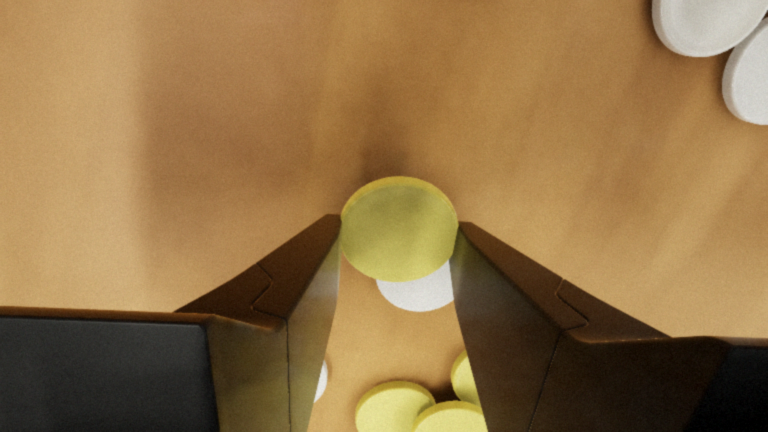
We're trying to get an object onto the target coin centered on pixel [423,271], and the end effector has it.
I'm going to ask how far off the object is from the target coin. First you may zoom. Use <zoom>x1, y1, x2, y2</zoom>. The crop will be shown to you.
<zoom>170, 0, 530, 360</zoom>
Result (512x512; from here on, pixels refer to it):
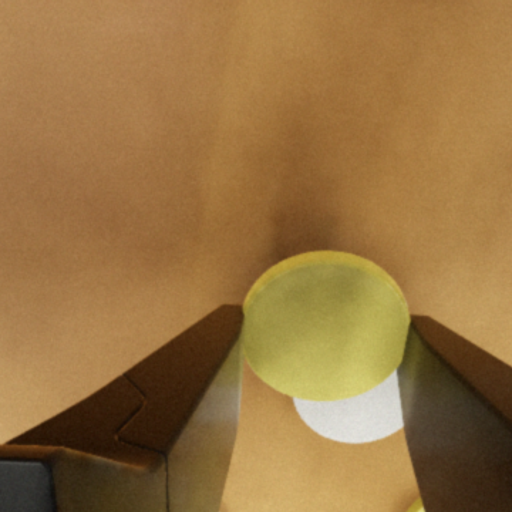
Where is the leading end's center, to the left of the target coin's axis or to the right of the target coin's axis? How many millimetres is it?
3.3 mm left
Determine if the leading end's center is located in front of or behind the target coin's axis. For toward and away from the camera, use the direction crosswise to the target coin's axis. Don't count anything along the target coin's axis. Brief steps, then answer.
Leading end at (324,324), target coin at (360,386)
Gap along the axis ≈ 14.3 mm
Pushed straight on, it lands at (316,292)
Its miss has a component of 103.0 px toward the viewer
Scale that way ≈ 4.48 px/mm
Offset = 103.0 / 4.48 = 23.0 mm
Answer: In front
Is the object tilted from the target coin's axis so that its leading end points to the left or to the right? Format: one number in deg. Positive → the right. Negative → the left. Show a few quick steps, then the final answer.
Leading end at (324,324)
10 mm back along its center line: (326,359)
If it were straight, that would be at (331,351)
The difference has a component of 6.7 px to the left
At about 6.42 px/mm, that's 6.7 / 6.42 = 1.0 mm
Its tail end leans asin(1.0 / 10) = 6° that way, so its leading end points to the right
Answer: 6
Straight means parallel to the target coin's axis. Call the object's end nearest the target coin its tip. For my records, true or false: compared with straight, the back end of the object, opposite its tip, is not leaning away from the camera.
False
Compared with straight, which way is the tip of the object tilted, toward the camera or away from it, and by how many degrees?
Toward the camera, 7°
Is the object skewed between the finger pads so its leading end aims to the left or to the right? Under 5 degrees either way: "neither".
neither
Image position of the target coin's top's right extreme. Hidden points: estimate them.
(428,367)
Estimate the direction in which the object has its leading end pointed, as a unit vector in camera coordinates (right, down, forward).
[-0.01, -0.53, 0.85]
